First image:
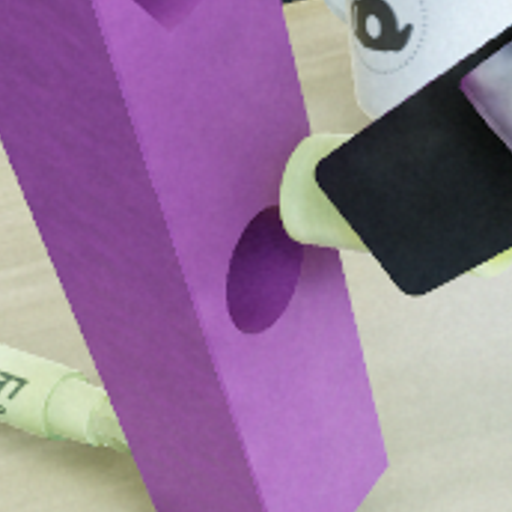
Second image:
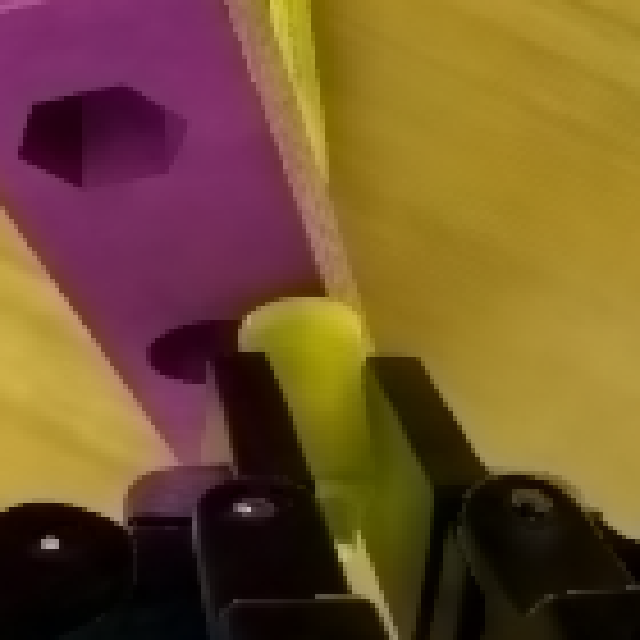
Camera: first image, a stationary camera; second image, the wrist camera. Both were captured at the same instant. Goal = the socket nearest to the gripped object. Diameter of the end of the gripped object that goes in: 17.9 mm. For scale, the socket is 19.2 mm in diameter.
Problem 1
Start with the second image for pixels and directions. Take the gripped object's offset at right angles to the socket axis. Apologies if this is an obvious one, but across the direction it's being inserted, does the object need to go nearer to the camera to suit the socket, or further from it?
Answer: further
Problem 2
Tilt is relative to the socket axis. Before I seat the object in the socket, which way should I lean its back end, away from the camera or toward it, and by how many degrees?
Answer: Away from the camera, by 3 degrees.
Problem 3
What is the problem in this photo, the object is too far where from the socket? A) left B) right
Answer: B
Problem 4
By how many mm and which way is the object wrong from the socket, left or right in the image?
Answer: 11.2 mm right
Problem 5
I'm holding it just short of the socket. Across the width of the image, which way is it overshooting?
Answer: To the right.
